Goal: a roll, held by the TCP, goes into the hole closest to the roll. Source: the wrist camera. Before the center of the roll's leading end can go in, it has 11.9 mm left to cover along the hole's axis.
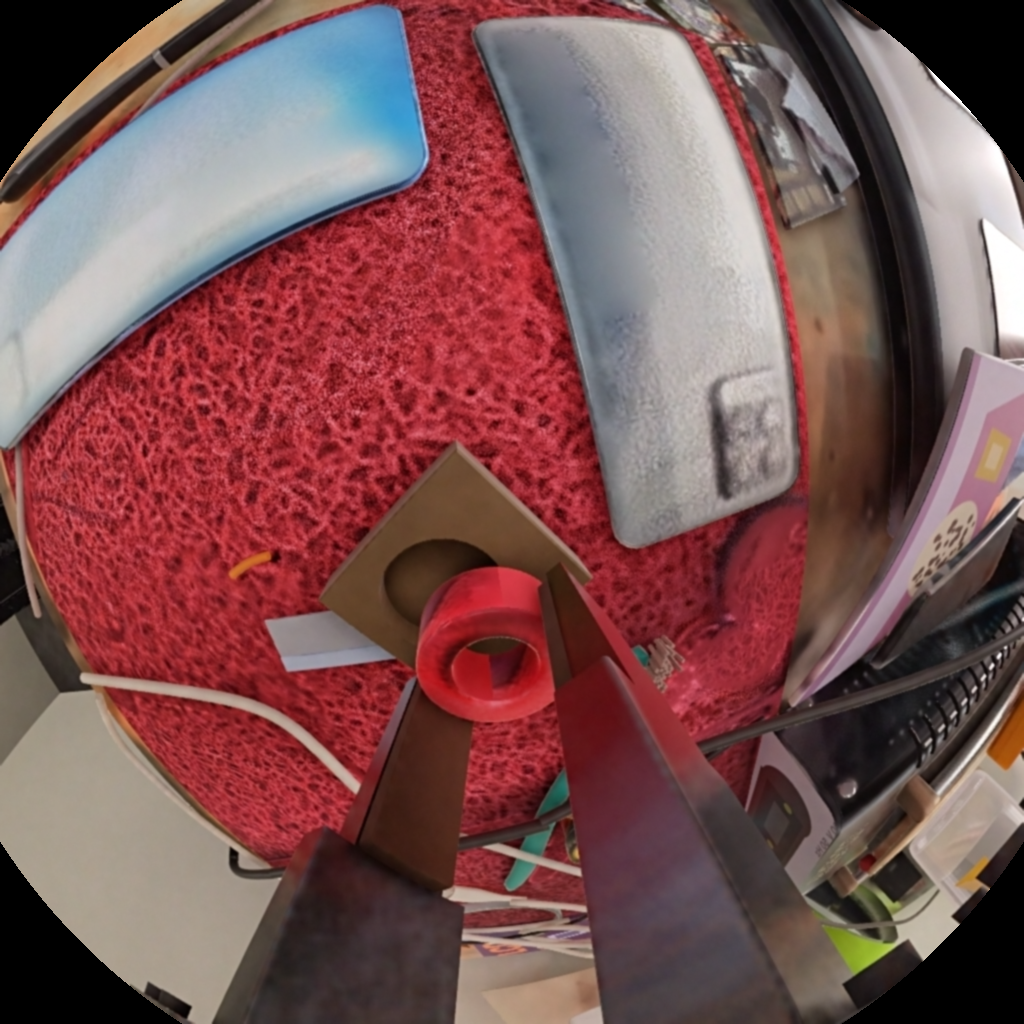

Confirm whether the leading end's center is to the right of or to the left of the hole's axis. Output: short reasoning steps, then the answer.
Leading end at (491, 626), hole at (443, 599)
Gap along the axis ≈ 11.9 mm
Pushed straight in, it lands at (486, 599)
Its miss has a component of 42.4 px to the right
Scale that way ≈ 4.09 px/mm
Offset = 42.4 / 4.09 = 10.4 mm
=> right

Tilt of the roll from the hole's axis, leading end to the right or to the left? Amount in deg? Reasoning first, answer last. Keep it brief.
Leading end at (491, 626)
10 mm back along its center line: (494, 655)
If it were straight, that would be at (496, 652)
The difference has a component of 2.3 px to the left
At about 4.97 px/mm, that's 2.3 / 4.97 = 0.5 mm
Its rear end leans asin(0.5 / 10) = 3° that way, so its leading end points to the right
=> right, 3°

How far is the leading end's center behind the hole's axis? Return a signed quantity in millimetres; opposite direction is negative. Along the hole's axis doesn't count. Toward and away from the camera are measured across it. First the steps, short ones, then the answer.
Leading end at (491, 626), hole at (443, 599)
Gap along the axis ≈ 11.9 mm
Pushed straight in, it lands at (486, 599)
Its miss has a component of 5.1 px away from the viewer
Scale that way ≈ 3.54 px/mm
Offset = 5.1 / 3.54 = 1.4 mm
=> 1.4

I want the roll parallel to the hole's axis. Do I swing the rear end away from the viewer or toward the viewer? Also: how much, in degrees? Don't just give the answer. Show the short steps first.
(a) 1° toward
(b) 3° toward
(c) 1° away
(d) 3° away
If it were straight, the roll would be seen about 34° from end-on
It's seen about 37° from end-on
Its rear end leans 37 - 34 = 3° away from the viewer, so its leading end points toward the viewer
=> b
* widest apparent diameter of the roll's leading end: 139 px
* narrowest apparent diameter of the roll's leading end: 110 px
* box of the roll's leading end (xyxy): [421, 565, 560, 675]
